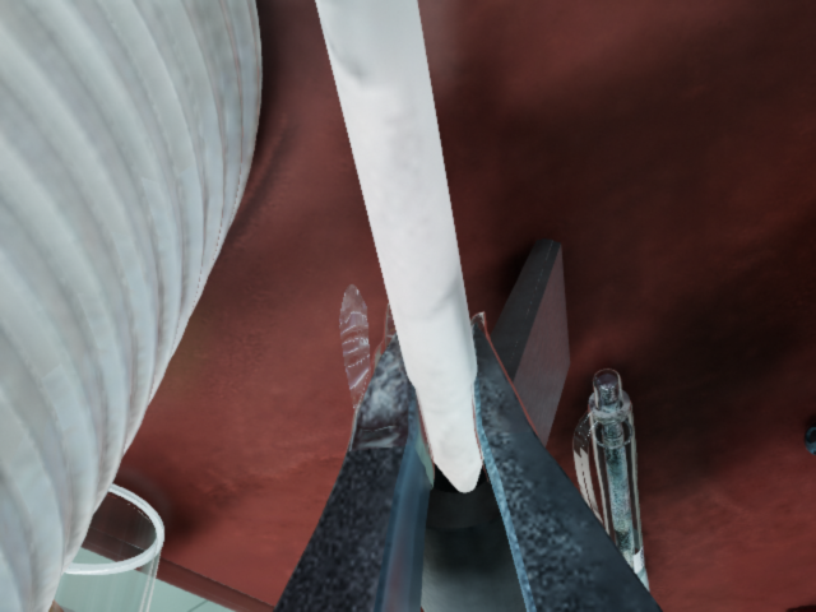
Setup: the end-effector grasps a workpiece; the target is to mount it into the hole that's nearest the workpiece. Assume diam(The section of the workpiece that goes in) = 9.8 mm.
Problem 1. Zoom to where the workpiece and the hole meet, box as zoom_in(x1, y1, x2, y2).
zoom_in(330, 330, 600, 600)
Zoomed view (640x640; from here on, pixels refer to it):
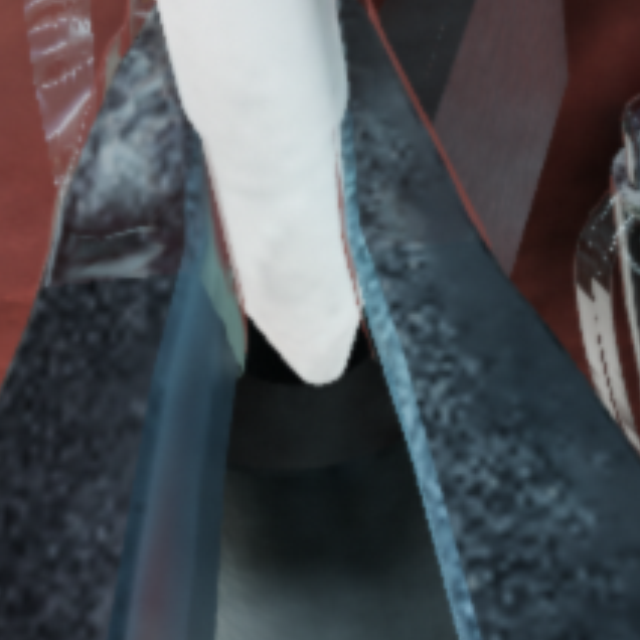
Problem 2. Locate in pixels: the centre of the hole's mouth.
(301, 308)
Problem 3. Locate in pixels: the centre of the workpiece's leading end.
(320, 362)
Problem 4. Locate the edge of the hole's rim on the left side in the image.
(212, 327)
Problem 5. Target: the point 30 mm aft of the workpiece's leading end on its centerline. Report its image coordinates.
(260, 69)
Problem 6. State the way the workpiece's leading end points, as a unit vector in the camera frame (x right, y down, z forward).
[0.16, 0.70, 0.70]
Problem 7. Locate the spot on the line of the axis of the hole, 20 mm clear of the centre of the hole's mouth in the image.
(260, 123)
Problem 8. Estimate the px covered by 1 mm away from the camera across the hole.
11.6
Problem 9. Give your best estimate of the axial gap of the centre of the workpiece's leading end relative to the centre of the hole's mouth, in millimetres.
2 mm
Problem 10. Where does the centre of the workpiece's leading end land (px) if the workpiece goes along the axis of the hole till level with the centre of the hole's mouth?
(324, 382)
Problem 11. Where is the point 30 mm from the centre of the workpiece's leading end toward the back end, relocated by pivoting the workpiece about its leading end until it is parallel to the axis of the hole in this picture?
(255, 66)
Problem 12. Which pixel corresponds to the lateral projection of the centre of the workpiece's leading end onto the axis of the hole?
(296, 288)
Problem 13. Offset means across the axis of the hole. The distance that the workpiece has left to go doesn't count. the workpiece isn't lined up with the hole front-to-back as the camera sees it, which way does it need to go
back, away from the camera
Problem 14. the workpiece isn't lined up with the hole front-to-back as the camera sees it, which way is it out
forward, toward the camera
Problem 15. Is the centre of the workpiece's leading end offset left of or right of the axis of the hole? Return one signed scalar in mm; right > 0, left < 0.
0
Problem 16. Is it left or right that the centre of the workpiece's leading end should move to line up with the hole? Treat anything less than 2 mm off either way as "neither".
neither
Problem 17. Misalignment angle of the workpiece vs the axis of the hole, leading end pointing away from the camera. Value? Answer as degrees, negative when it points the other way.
1
